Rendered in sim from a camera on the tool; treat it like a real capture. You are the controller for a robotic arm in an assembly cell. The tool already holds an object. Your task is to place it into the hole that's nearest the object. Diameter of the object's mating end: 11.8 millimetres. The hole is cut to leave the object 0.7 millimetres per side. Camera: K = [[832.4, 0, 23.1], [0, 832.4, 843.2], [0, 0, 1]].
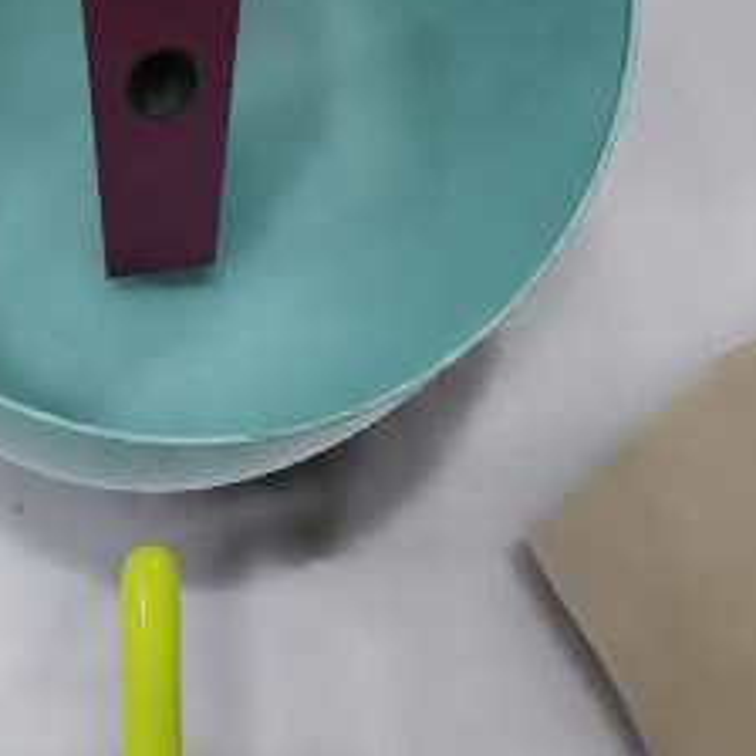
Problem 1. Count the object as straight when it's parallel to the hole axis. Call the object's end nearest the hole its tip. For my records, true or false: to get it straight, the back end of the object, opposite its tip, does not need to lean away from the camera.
False

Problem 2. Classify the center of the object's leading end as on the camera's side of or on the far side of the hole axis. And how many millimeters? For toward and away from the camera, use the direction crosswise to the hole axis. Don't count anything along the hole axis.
Far side, 8 mm

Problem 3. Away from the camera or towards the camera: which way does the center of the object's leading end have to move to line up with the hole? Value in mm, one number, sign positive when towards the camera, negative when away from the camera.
8
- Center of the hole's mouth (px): (162, 84)
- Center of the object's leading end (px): (149, 552)
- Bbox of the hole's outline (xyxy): [127, 51, 196, 114]
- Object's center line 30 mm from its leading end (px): (151, 699)
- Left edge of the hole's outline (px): (127, 90)
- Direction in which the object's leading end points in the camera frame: [-0.01, -1.00, 0.05]
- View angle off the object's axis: 68°
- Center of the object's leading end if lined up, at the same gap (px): (177, 534)
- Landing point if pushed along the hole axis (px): (134, 124)
